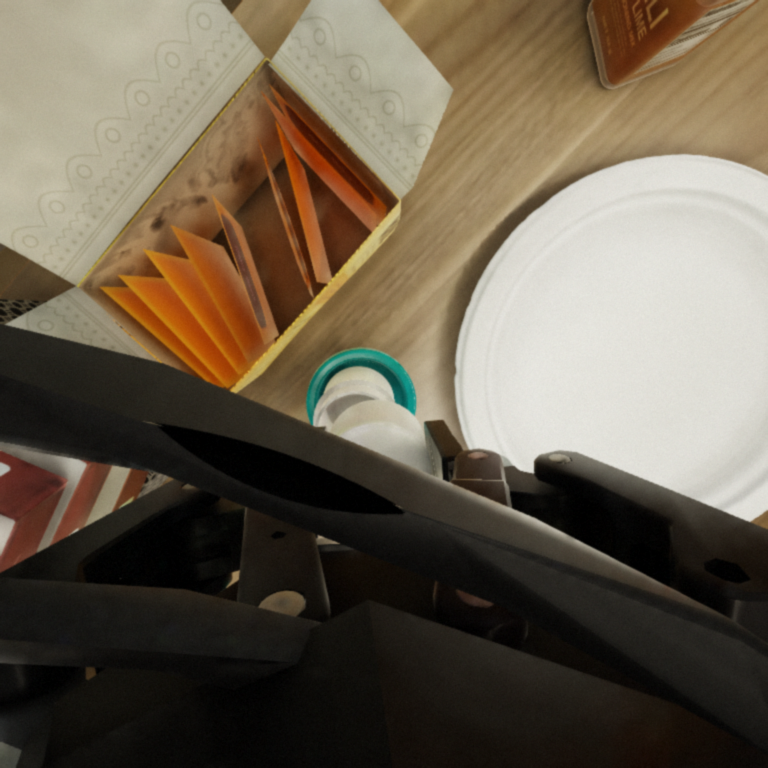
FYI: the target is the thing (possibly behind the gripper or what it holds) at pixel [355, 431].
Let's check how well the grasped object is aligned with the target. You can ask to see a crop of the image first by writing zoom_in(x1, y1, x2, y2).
zoom_in(270, 310, 470, 510)
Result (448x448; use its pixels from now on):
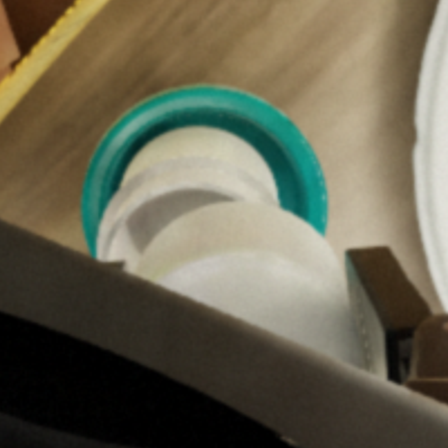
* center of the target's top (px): (192, 272)
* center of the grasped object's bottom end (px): (238, 301)
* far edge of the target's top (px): (187, 361)
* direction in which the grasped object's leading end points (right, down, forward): [-0.04, -0.32, 0.95]
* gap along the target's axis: 9.4 mm
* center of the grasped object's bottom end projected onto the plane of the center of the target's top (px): (237, 282)
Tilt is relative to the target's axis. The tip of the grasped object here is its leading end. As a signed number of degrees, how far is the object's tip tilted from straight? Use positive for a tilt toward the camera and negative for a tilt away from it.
+7°
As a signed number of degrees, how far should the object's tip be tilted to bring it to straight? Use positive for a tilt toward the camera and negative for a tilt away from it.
-7°
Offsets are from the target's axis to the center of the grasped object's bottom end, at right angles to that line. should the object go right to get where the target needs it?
no
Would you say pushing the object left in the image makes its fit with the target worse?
No
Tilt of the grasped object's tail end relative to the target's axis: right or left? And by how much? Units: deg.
right, 1°
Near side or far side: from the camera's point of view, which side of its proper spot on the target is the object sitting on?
Far side
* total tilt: 7°
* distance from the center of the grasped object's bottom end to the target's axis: 7.5 mm
